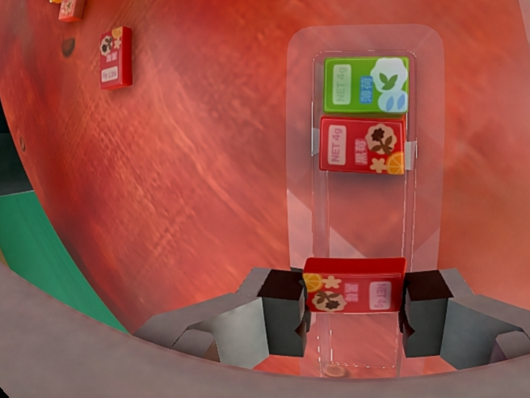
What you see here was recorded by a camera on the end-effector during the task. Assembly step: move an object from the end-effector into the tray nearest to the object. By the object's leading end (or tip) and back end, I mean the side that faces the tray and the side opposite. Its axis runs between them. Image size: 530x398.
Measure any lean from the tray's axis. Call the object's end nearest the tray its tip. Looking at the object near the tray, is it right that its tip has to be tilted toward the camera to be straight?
No

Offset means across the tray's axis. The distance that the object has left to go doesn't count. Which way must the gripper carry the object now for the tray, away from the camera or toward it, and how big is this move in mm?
Toward the camera, 0.8 mm.

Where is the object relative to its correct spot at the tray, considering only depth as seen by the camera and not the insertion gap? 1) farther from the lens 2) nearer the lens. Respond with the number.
1

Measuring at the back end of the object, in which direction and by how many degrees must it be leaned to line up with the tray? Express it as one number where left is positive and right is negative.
+10°

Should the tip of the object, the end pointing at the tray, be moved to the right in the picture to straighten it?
Yes
